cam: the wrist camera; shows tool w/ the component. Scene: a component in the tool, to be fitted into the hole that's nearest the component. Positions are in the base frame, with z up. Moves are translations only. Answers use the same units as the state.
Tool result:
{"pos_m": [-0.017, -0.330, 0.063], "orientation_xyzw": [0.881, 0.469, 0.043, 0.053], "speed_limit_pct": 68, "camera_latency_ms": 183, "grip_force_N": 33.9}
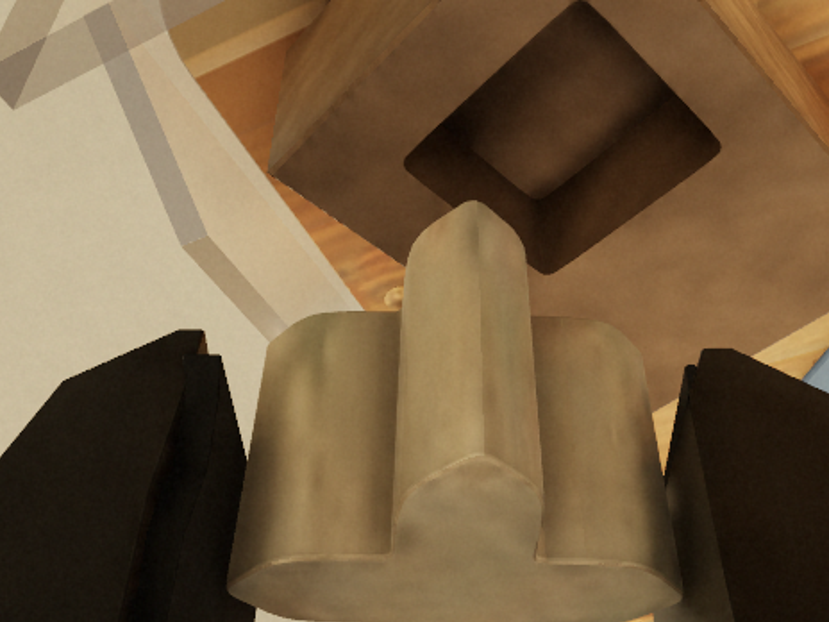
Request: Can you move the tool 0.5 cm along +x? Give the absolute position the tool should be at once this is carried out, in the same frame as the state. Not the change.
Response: [-0.012, -0.330, 0.063]

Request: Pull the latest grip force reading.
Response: 33.9 N

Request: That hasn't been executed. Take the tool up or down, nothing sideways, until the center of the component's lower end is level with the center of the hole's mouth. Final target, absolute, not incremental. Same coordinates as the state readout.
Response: [-0.017, -0.330, 0.034]
